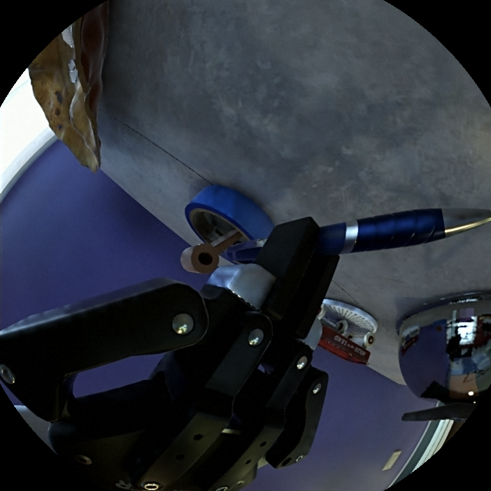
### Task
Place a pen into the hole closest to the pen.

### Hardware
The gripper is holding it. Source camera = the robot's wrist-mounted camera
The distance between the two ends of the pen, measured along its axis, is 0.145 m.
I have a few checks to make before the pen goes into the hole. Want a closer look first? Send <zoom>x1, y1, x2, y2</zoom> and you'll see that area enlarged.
<zoom>170, 190, 270, 290</zoom>
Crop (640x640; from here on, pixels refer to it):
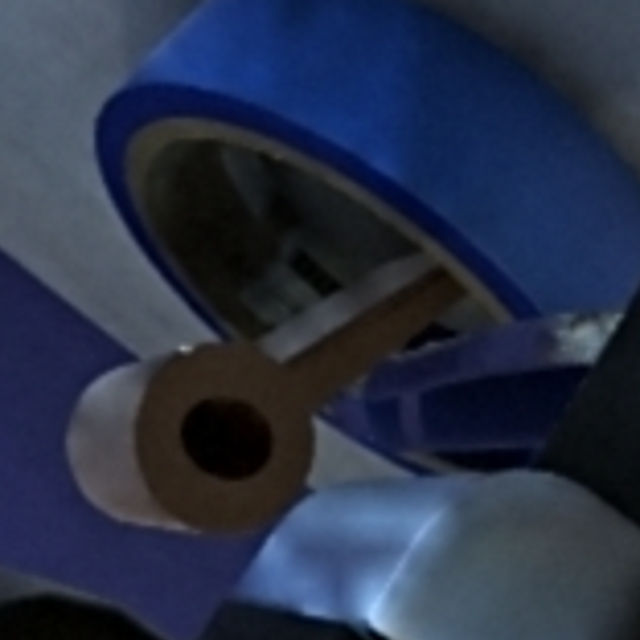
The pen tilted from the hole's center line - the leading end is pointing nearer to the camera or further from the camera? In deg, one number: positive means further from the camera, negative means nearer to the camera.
-0.3
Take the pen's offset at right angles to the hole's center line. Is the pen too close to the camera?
No.
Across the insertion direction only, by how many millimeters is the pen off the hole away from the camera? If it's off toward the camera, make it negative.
+5 mm
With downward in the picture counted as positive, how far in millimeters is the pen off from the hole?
-2 mm
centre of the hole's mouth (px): (227, 438)
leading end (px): (350, 411)
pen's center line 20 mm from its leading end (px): (437, 400)
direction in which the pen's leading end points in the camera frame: [-0.53, 0.10, 0.84]
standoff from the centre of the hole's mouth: 2.9 cm
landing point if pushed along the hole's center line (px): (259, 420)
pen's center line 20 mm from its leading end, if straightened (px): (436, 402)
